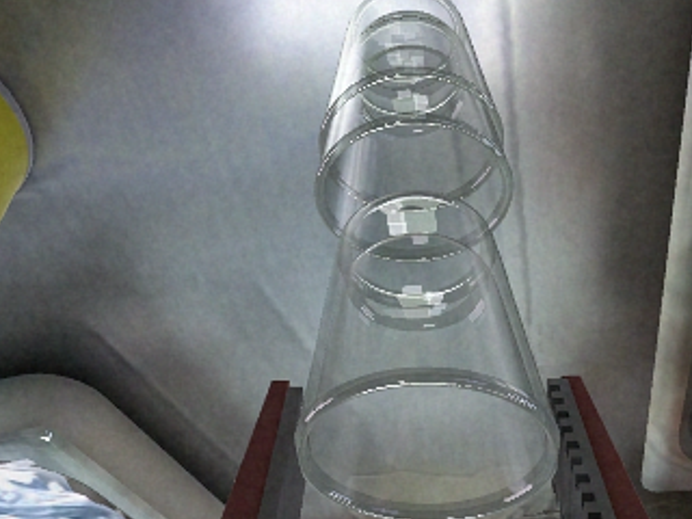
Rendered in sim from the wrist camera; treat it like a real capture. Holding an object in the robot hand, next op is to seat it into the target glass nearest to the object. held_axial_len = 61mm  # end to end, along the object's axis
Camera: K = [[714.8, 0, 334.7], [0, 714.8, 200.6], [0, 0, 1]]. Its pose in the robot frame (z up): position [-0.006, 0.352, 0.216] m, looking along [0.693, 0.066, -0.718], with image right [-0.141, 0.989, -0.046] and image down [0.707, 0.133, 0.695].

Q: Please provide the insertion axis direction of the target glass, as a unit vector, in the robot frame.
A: [0.00, 0.00, -1.00]
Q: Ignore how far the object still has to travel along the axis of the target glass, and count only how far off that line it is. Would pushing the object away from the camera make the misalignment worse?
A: Yes
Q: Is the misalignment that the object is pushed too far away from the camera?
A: Yes
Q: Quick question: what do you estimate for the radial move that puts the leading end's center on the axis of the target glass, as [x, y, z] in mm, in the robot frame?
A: [-7.7, -1.9, 0.0]
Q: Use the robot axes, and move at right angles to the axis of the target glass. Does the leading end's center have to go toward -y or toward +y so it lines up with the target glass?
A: -y
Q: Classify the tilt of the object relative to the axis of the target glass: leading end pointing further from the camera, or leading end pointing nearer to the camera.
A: Further
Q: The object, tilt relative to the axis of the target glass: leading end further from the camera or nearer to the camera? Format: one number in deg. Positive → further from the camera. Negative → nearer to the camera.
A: 5
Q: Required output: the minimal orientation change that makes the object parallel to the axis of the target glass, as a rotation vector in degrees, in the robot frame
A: [-1, 4, 0]
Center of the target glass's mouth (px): [412, 198]
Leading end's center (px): [415, 247]
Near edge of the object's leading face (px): [412, 187]
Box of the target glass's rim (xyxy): [322, 126, 506, 259]
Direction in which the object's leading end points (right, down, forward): [0.05, -0.64, 0.77]
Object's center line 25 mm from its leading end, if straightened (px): [418, 327]
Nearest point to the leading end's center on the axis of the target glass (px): [414, 226]
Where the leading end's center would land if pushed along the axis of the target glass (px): [413, 219]
